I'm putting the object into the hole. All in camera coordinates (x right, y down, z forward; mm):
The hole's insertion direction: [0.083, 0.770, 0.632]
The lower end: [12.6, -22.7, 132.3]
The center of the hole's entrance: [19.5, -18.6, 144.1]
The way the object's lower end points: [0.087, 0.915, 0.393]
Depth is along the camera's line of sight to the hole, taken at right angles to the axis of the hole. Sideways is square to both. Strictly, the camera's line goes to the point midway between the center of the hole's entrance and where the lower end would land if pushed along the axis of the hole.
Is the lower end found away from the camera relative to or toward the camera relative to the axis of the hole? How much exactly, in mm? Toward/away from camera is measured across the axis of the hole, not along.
7.0 mm toward
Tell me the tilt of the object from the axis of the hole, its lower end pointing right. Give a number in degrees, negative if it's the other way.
2
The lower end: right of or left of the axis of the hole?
Left
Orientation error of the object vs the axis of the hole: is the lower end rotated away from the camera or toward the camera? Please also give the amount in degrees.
16 degrees toward
